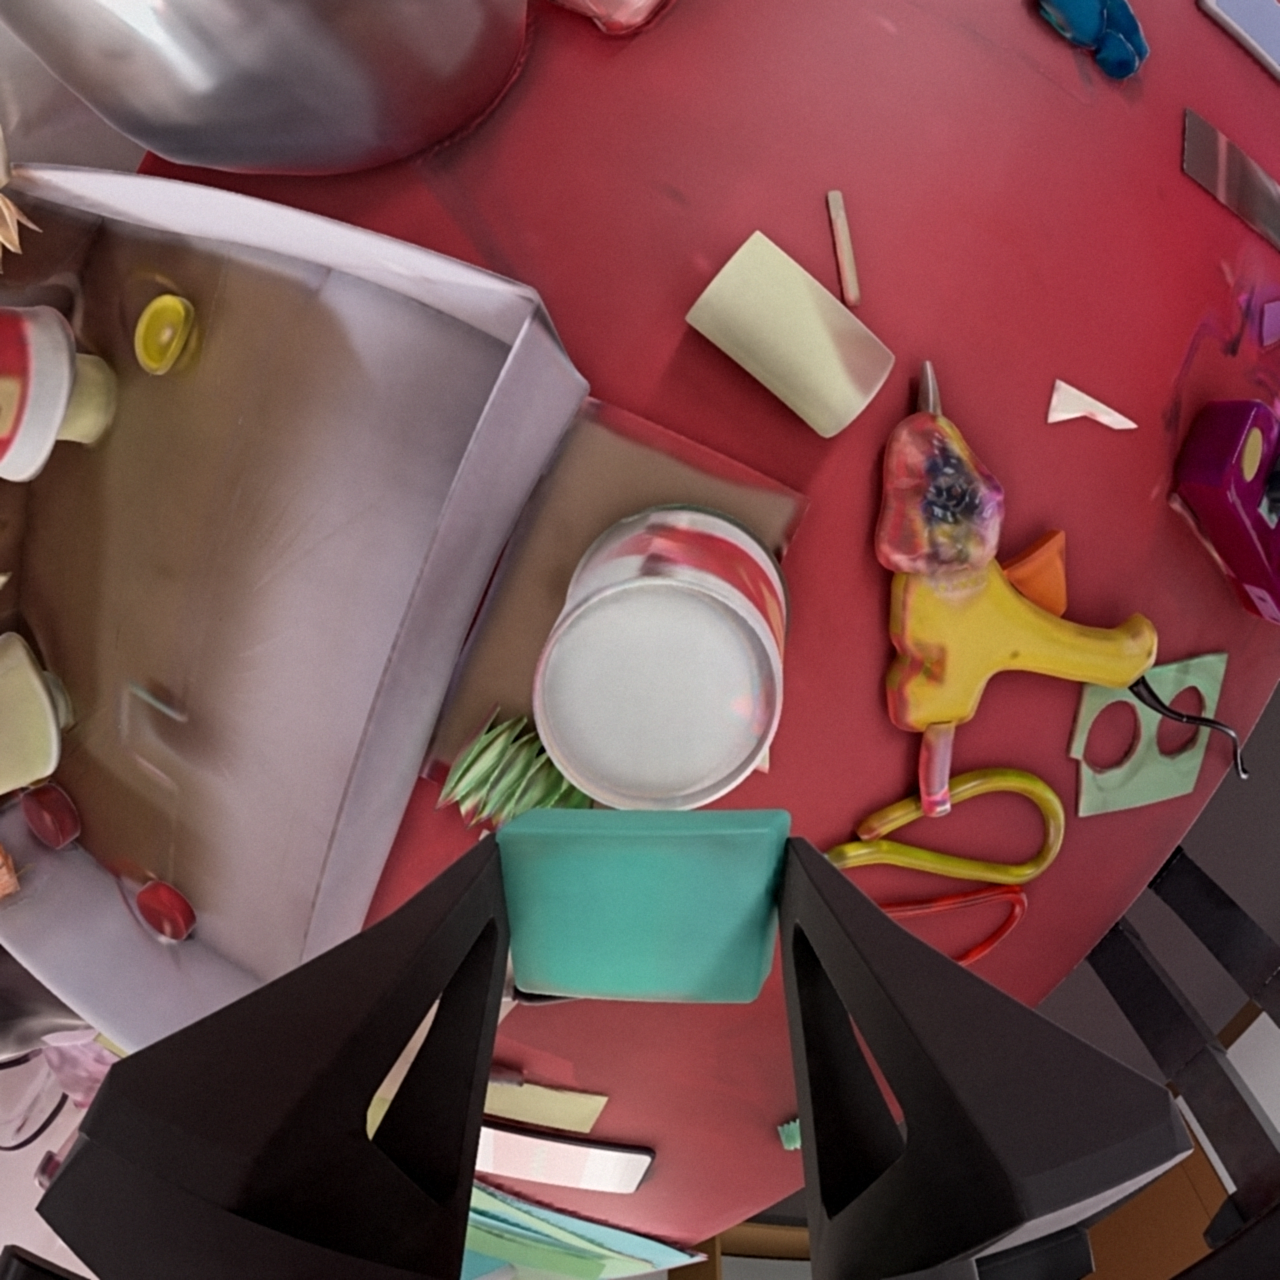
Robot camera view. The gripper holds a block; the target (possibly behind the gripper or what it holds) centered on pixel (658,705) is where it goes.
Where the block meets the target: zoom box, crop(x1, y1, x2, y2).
crop(350, 490, 930, 1070)
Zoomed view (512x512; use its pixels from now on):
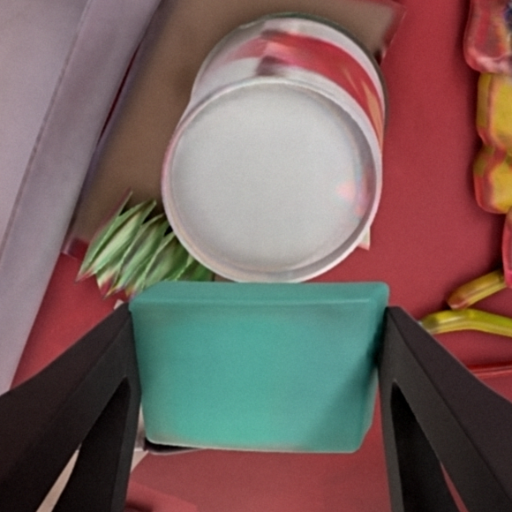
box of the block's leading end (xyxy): [149, 277, 390, 427]
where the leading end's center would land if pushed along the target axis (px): [271, 285]
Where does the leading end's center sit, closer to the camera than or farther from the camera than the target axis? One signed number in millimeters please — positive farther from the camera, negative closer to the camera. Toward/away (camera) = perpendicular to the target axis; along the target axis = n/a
26.5
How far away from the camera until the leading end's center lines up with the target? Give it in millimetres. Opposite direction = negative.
-26.5
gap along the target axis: 31.0 mm
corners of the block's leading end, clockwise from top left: [149, 277], [390, 279], [370, 427], [167, 425]
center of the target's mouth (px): [272, 190]
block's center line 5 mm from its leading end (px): [268, 378]
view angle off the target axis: 22 degrees
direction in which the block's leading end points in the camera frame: [0.03, -0.25, 0.97]
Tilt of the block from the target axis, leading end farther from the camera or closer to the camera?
farther
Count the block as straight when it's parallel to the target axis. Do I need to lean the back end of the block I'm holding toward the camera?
No.
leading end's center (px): [269, 363]
